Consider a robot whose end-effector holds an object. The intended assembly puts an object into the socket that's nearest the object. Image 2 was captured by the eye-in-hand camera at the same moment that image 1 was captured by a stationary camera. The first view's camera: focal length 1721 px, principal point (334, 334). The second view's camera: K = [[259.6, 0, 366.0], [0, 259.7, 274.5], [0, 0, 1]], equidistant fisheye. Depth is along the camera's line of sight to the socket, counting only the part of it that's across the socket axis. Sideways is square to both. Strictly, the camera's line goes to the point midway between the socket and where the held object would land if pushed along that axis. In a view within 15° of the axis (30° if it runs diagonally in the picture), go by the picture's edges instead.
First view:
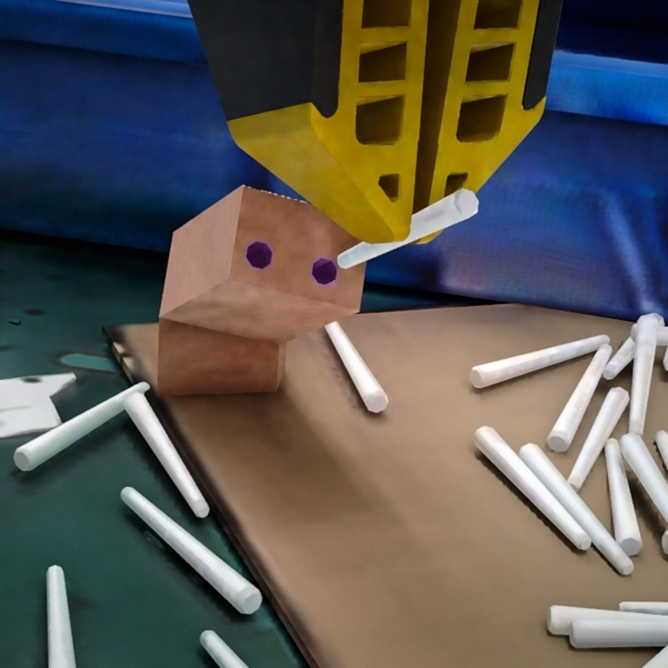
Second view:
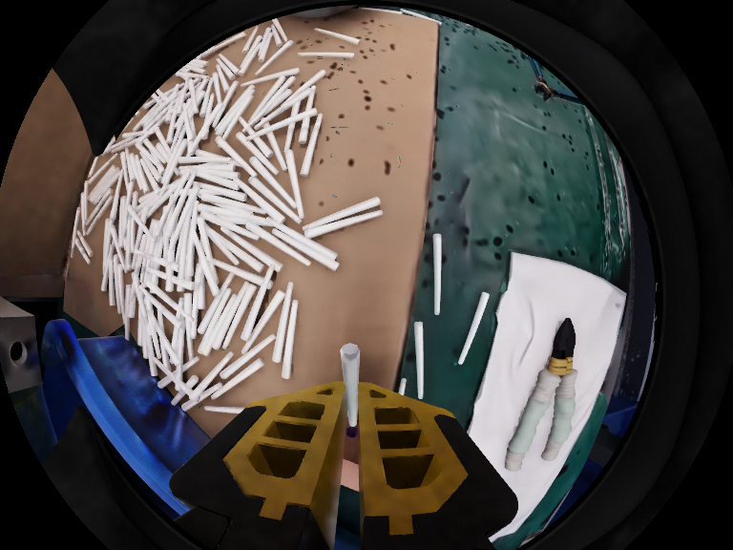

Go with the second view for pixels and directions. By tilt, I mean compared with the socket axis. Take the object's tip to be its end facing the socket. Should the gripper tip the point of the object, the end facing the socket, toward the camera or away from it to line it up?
Toward the camera
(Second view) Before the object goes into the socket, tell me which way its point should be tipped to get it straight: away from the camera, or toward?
Toward
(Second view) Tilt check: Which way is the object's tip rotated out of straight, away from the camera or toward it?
The tip is rotated 2° away from the camera.
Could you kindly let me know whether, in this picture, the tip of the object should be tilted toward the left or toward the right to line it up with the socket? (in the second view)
The tip should be tilted toward the left.
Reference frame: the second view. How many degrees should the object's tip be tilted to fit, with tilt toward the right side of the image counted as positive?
-5°
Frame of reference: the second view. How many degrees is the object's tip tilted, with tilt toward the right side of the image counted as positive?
5°
